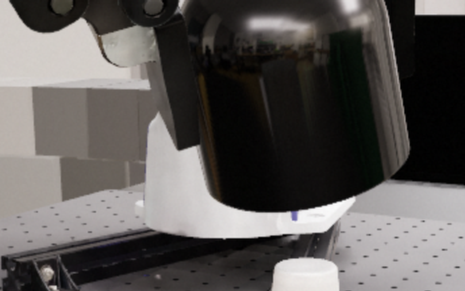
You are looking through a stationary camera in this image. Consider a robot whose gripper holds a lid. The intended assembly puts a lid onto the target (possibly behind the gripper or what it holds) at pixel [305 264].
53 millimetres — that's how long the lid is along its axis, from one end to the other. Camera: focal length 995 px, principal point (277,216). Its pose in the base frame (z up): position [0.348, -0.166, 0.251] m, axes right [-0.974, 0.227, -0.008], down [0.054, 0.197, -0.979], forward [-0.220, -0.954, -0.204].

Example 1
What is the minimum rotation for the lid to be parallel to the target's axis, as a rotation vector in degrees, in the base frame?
[13, -14, 0]
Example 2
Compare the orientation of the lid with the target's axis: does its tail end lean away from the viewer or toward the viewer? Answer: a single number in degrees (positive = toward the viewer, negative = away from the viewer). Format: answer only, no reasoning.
16
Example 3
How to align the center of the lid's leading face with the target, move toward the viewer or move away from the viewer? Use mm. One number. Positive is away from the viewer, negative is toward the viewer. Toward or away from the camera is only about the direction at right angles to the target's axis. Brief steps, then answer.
Leading end at (306,162), target at (305,264)
Gap along the axis ≈ 26.8 mm
Pushed straight on, it lands at (306,264)
Its miss has a component of 0.2 px away from the viewer
Scale that way ≈ 0.97 px/mm
Offset = 0.2 / 0.97 = 0.2 mm
Answer: -0.2
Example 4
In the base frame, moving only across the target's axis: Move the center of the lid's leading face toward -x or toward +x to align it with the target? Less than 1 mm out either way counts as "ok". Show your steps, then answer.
Move to the right ≈ -0.4 mm, along [-0.97, 0.25, 0.00]
Move away from the viewer ≈ -0.2 mm, along [-0.25, -0.97, 0.00]
x: -0.4 × -0.97 + -0.2 × -0.25 = 0.4 mm
Answer: ok
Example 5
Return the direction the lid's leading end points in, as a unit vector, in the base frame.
[-0.25, -0.22, -0.95]
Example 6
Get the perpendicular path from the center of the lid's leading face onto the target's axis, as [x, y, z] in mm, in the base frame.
[0.4, 0.1, 0.0]
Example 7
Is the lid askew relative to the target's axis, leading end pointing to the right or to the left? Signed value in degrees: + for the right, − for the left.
11
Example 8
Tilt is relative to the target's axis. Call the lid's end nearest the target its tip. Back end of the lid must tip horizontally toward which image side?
Right
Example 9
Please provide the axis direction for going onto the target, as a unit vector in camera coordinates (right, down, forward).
[0.01, 0.98, 0.20]
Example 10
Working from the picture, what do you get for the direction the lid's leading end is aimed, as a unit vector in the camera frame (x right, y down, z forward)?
[0.20, 0.87, 0.45]
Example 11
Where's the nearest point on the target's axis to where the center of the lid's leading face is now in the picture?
(305,162)
